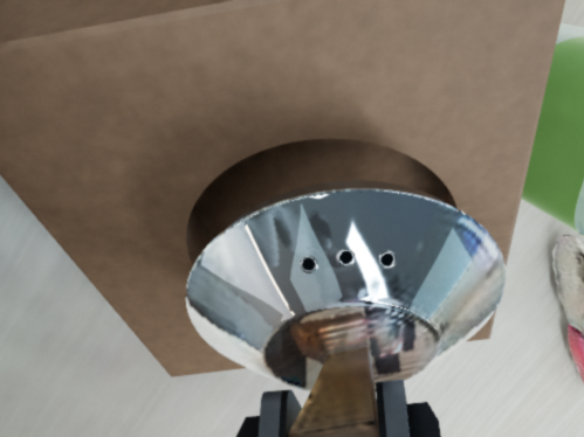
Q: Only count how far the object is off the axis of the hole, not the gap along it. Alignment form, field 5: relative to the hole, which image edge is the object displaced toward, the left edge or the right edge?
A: Right edge

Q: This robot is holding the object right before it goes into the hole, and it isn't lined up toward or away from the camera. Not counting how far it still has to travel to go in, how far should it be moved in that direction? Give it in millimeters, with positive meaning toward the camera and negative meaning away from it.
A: -12.7 mm
